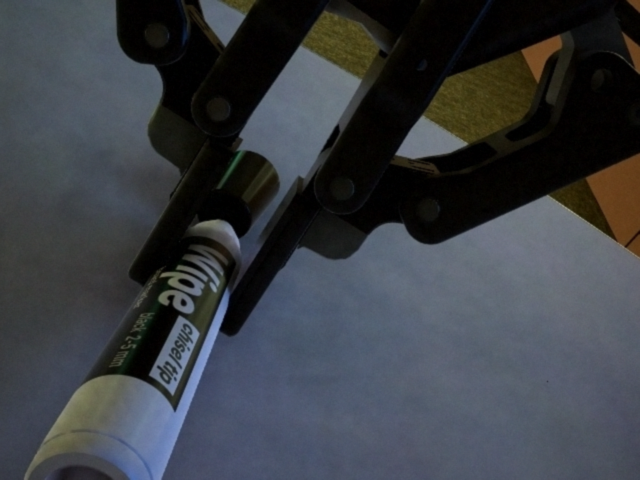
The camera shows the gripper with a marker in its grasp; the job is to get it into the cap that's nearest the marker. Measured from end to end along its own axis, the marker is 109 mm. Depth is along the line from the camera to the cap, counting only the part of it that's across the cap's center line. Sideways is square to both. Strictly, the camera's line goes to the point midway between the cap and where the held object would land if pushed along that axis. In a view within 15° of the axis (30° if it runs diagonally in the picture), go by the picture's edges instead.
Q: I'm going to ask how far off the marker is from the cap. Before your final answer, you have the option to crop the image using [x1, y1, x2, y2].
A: [80, 140, 300, 360]
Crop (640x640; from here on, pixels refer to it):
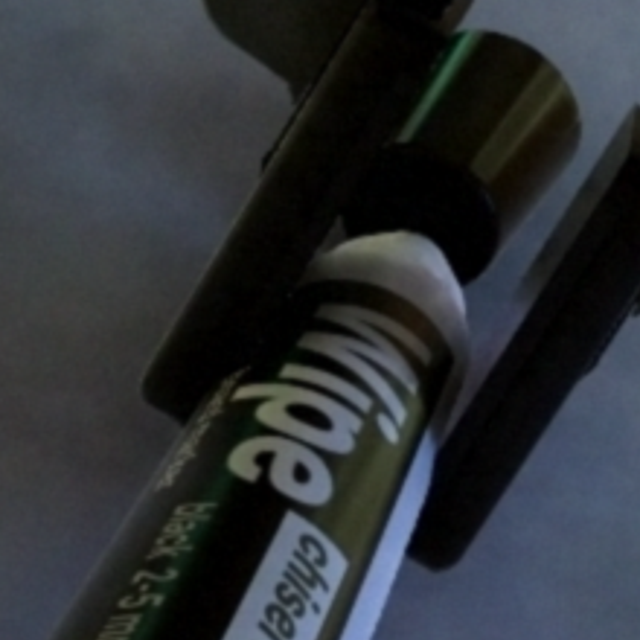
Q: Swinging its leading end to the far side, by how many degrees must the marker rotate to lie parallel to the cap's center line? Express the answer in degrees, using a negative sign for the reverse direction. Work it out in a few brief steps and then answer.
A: Leading end at (405, 271)
50 mm back along its center line: (282, 512)
If it were straight, that would be at (176, 611)
The difference has a component of 123.3 px to the near side
At about 9.47 px/mm, that's 123.3 / 9.47 = 13.0 mm
Its back end leans asin(13.0 / 50) = 15° that way, so its leading end points to the far side
Answer: -15
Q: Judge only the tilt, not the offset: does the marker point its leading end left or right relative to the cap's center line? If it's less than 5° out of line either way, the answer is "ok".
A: ok
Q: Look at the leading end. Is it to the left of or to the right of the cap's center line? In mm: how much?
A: 1.7 mm right
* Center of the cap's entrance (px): (418, 221)
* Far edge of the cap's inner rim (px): (384, 270)
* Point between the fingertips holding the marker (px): (309, 448)
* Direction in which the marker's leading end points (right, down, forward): [0.06, -0.36, 0.93]
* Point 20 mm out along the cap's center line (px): (341, 332)
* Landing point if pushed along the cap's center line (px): (432, 231)
